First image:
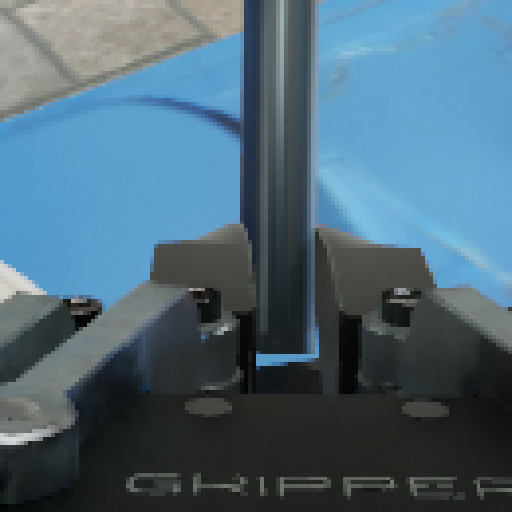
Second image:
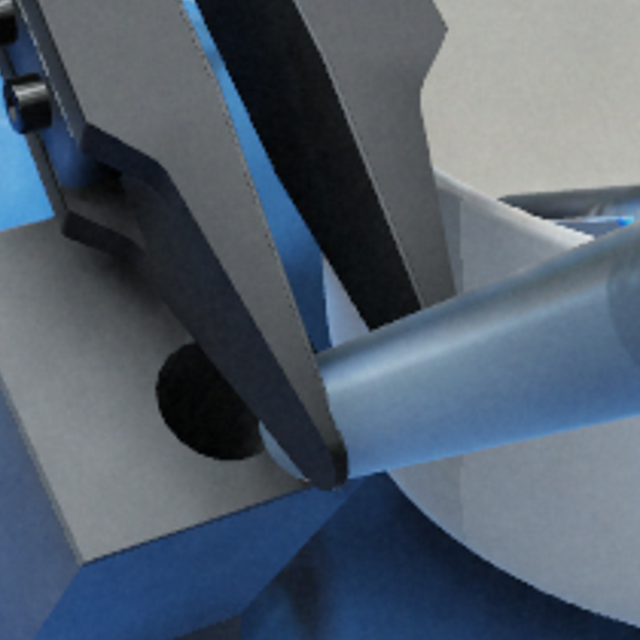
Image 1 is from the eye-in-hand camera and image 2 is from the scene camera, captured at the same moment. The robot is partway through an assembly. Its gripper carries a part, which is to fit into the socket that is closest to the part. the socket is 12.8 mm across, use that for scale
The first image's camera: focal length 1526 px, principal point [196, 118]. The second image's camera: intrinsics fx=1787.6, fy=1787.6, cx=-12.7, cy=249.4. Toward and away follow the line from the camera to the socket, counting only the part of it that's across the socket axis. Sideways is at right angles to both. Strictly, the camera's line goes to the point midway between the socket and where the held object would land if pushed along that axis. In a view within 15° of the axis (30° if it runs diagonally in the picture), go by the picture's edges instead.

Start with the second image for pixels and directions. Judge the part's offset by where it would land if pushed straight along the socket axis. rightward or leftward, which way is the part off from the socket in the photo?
rightward
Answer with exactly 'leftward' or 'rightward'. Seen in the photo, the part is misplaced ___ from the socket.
rightward
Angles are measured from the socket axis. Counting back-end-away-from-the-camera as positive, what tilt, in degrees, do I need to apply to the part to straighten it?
17 degrees
